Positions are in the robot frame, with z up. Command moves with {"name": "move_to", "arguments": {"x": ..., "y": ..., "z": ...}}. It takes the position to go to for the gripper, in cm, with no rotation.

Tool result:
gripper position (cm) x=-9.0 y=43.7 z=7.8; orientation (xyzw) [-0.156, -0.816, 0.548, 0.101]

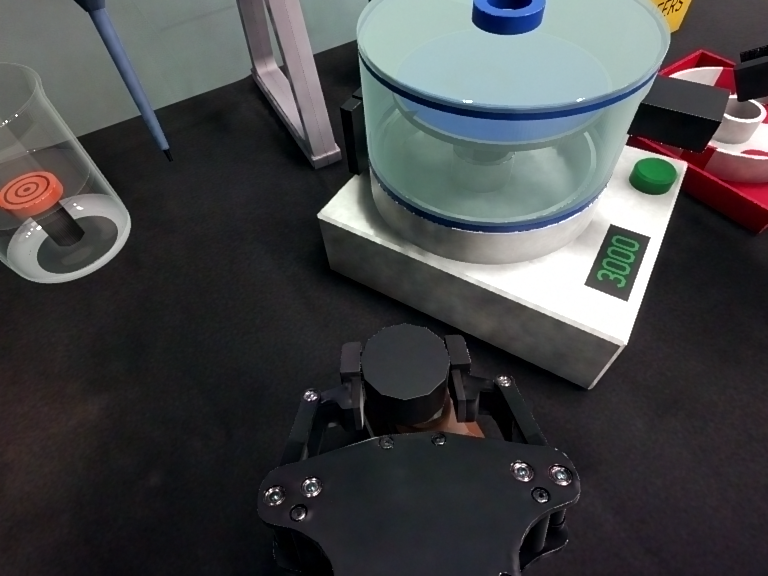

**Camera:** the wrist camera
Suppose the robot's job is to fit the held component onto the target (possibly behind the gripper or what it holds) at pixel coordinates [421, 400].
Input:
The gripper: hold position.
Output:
{"name": "move_to", "arguments": {"x": -9.0, "y": 43.7, "z": 7.8}}
